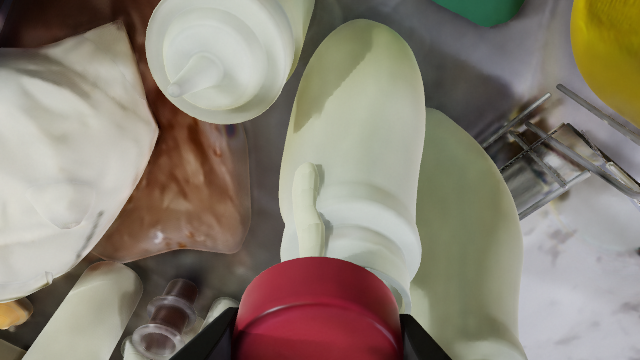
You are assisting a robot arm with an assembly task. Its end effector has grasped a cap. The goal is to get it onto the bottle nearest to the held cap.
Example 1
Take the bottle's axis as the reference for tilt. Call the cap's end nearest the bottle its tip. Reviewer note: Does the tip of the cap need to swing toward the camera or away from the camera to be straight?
The tip needs to swing 2.0° toward the camera.
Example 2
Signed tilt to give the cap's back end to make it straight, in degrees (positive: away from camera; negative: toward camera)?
+2.0°
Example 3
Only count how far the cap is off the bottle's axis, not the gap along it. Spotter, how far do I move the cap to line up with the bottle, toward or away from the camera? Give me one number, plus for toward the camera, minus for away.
-12 mm
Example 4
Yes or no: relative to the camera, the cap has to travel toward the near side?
No
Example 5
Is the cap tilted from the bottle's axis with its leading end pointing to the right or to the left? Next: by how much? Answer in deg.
Left, 0.1 degrees
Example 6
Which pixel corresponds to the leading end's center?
(318, 318)
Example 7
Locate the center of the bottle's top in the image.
(349, 310)
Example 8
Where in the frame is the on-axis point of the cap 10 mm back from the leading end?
(316, 353)
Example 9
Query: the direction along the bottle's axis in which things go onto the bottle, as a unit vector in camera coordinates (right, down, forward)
[0.04, -0.52, 0.86]
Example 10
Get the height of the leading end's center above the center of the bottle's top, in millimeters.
14 mm
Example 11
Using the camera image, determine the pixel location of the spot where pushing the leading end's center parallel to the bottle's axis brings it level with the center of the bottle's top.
(320, 278)
